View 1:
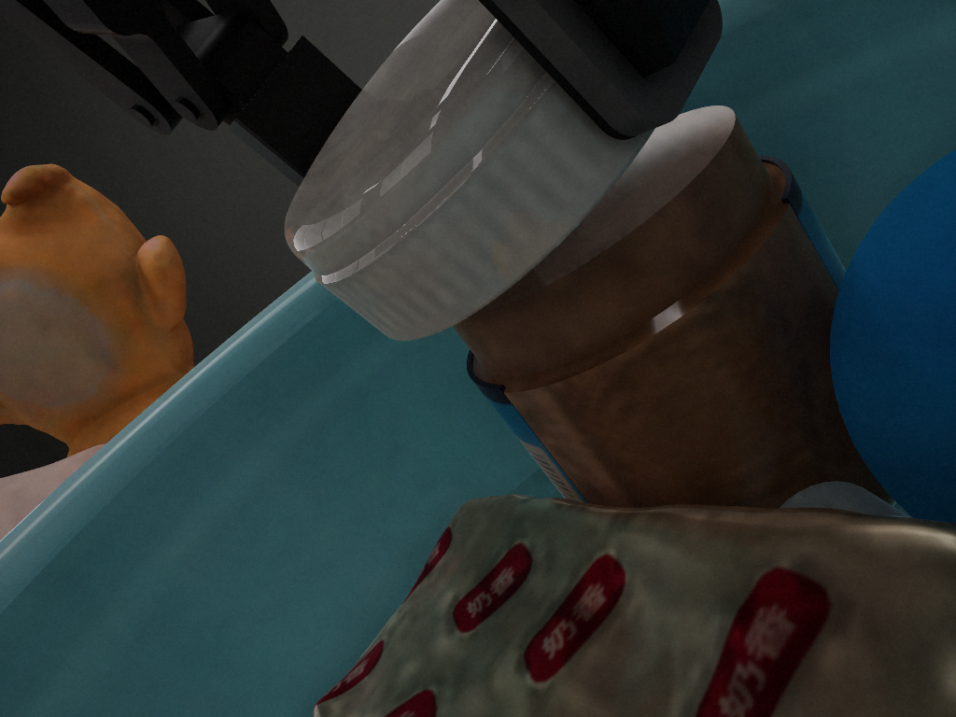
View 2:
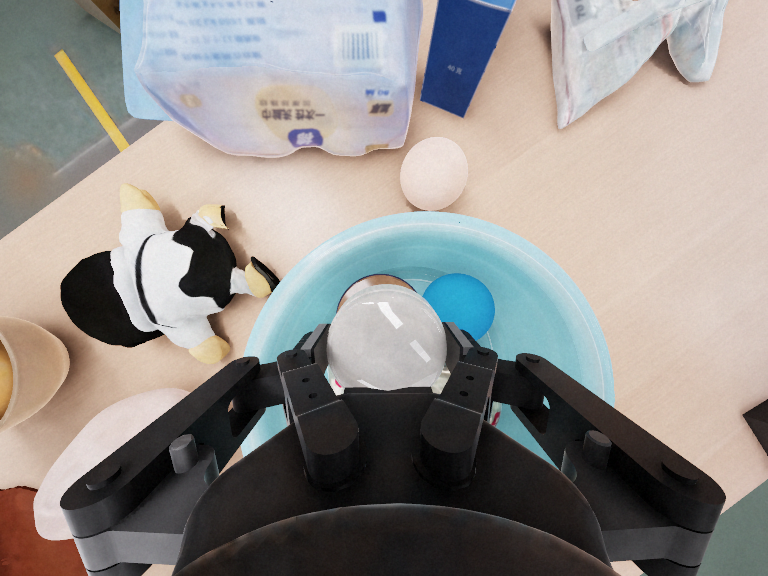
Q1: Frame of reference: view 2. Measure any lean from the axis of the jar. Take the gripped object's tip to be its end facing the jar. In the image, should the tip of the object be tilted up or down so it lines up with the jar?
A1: down
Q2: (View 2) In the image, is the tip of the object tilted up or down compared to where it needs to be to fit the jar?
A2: up
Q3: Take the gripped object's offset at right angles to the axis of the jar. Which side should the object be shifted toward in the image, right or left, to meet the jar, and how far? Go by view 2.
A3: Left, 4.2 mm
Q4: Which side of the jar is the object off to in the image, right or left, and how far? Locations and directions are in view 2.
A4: Right, 4.2 mm
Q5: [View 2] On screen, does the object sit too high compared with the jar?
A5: No
